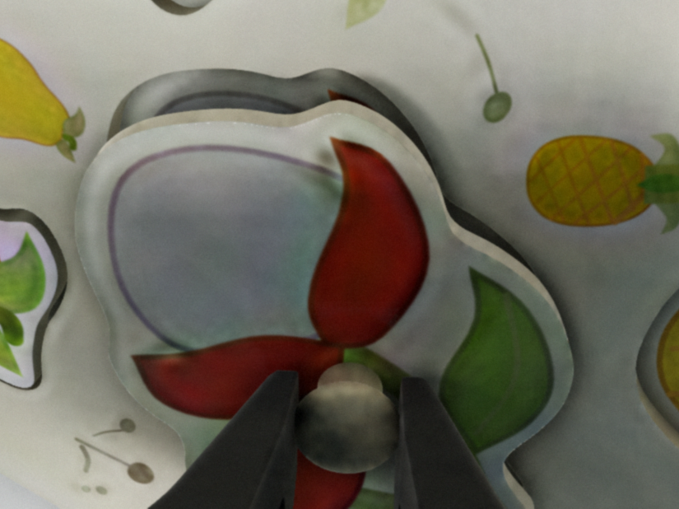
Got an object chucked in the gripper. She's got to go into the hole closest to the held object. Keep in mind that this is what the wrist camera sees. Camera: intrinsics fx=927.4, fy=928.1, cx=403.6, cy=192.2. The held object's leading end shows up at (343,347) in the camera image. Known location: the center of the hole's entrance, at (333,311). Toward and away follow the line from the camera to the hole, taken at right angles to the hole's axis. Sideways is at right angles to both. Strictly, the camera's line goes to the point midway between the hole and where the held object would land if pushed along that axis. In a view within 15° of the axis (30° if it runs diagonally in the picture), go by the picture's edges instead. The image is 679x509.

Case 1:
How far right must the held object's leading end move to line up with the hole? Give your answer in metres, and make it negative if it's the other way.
-0.0030
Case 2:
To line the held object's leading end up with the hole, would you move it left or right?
left
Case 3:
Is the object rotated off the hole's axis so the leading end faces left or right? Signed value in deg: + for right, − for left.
-9.9
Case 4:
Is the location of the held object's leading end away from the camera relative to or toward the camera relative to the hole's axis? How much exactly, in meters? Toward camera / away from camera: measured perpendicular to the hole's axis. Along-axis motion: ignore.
toward, 0.0013 m
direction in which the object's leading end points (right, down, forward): [0.00, -0.45, 0.89]
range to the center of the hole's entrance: 12.8 cm
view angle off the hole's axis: 36.8°
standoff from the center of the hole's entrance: 0.0081 m
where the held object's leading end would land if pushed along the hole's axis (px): (357,312)
